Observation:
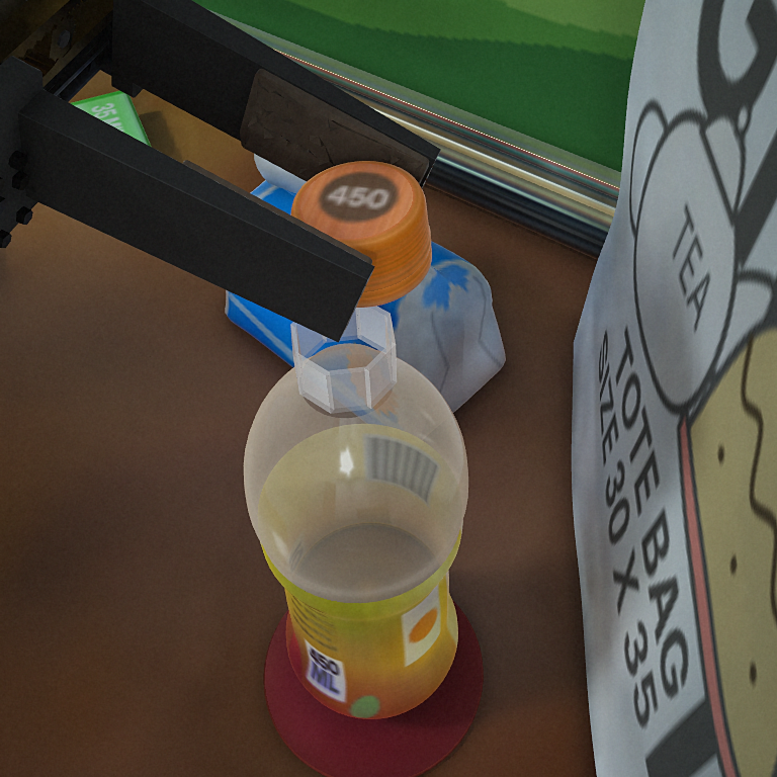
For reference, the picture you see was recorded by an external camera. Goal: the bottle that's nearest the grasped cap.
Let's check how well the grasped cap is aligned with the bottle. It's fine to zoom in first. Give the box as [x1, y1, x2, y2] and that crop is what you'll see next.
[220, 190, 480, 450]
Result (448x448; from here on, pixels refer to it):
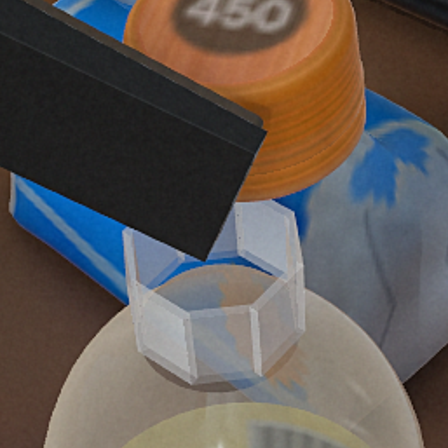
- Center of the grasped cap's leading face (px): (253, 121)
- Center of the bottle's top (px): (211, 248)
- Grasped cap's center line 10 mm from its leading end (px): (244, 67)
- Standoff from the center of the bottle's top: 11.3 mm
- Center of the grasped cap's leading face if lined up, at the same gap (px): (206, 192)
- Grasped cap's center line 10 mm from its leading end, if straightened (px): (250, 67)
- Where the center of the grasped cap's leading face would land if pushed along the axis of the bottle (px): (256, 177)
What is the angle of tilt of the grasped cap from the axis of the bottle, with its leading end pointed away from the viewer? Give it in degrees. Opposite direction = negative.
0
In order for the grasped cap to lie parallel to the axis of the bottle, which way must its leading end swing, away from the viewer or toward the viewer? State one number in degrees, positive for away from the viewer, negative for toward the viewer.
0
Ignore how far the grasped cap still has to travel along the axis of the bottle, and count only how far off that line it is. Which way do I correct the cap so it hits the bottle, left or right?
left
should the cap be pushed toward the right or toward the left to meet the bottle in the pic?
toward the left
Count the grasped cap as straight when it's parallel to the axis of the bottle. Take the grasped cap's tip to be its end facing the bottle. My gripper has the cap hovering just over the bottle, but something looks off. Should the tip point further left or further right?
Further left.
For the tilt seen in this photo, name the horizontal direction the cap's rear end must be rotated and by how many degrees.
Right, 4°
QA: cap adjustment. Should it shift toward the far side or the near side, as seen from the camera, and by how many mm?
Near side, 13.0 mm
